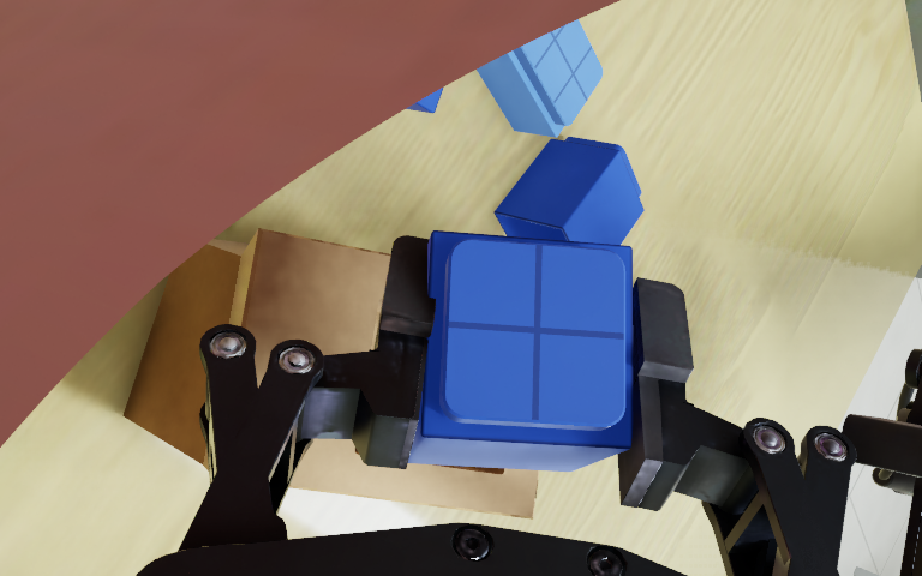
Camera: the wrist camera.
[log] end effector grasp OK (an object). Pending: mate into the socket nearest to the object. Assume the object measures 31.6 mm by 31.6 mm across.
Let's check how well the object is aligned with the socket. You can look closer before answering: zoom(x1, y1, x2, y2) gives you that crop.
zoom(250, 66, 760, 576)
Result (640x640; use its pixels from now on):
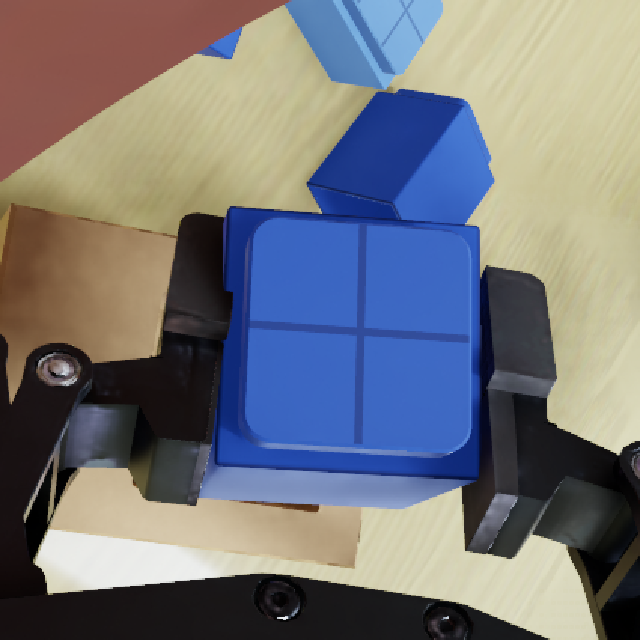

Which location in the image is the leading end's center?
(303, 395)

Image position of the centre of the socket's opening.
(241, 402)

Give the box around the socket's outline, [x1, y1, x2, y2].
[131, 290, 344, 513]

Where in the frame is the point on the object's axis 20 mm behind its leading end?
(326, 370)

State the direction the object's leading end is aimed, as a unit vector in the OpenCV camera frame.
[-0.12, 0.26, 0.96]

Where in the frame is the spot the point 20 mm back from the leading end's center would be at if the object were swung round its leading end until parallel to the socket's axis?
(351, 393)

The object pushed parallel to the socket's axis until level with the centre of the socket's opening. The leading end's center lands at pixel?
(240, 399)

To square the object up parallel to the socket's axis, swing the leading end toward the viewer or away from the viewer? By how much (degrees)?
9° toward

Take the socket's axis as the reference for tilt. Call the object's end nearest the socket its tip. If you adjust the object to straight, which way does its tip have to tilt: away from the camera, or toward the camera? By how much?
Toward the camera, 9 degrees

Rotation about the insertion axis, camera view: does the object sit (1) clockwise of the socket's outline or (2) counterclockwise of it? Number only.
2

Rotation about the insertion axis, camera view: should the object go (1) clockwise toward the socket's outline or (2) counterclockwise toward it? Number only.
1

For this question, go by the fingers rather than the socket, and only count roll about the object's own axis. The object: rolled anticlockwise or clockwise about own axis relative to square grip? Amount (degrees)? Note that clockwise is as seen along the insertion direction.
6° anticlockwise

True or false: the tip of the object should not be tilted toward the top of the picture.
False

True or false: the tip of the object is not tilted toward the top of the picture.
True
